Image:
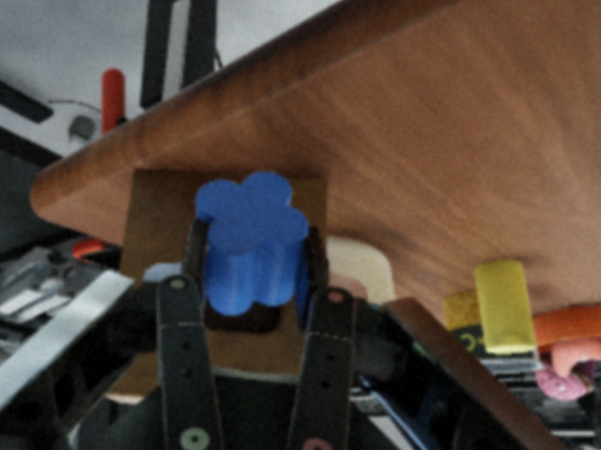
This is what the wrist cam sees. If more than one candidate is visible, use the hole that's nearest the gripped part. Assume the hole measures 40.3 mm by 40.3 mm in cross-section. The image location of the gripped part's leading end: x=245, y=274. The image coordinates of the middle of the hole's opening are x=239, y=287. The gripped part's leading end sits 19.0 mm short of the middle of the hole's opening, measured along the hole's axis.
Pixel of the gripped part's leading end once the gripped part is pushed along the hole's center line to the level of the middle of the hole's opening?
x=243, y=287
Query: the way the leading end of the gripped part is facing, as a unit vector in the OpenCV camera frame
[-0.01, 0.59, 0.81]
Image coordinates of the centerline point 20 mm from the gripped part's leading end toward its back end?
x=247, y=244
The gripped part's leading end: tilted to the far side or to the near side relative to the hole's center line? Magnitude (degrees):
17° to the near side
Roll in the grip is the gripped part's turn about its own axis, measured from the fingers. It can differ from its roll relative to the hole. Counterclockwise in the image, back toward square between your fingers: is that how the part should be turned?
No
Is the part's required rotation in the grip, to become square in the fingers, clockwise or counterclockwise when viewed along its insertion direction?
Clockwise
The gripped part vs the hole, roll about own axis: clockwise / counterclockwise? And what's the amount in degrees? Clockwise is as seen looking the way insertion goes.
20° counterclockwise
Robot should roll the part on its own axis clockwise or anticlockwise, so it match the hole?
clockwise
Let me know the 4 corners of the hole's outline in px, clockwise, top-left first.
x=198, y=241, x=287, y=247, x=283, y=336, x=189, y=328
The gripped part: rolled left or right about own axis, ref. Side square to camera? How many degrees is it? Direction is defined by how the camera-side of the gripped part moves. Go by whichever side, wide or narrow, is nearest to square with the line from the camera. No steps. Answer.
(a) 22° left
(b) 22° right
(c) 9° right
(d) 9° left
b
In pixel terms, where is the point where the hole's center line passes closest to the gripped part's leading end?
x=240, y=274
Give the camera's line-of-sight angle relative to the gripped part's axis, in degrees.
35
